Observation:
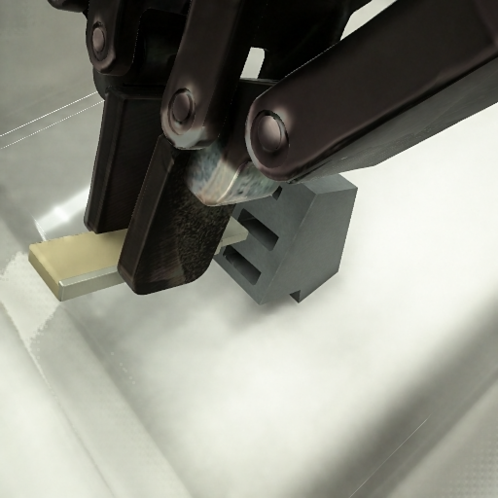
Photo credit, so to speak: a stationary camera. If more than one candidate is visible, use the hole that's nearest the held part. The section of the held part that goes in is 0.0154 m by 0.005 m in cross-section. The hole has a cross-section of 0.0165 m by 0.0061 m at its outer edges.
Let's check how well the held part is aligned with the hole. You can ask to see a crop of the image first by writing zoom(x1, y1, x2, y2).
zoom(0, 60, 280, 340)
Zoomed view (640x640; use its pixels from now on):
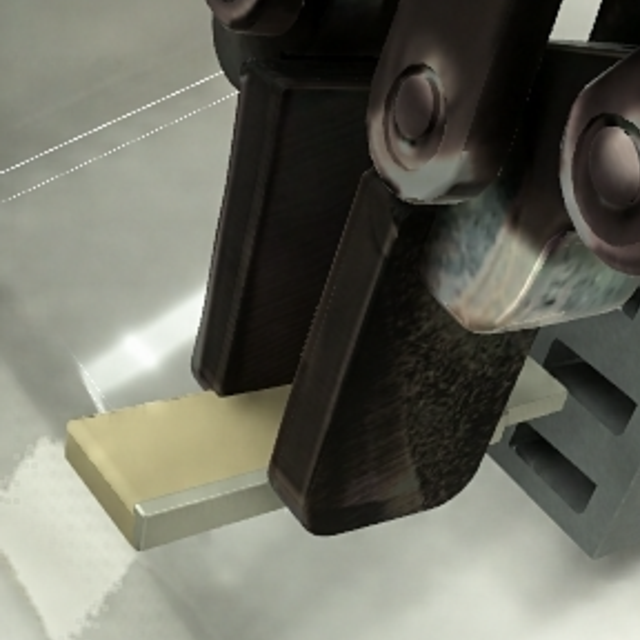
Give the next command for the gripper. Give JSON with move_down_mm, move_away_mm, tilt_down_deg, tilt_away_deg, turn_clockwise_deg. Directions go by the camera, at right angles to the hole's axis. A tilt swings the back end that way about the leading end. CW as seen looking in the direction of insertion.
{"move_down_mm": 2.9, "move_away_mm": 2.8, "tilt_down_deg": -3, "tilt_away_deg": -2, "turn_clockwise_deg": 2}
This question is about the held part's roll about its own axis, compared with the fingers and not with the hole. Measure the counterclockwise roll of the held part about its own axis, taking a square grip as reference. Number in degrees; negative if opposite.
0
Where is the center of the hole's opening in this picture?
(587, 385)
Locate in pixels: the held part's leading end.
(534, 373)
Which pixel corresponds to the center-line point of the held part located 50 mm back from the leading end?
(158, 470)
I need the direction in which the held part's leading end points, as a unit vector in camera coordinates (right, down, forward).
[0.69, -0.22, 0.69]
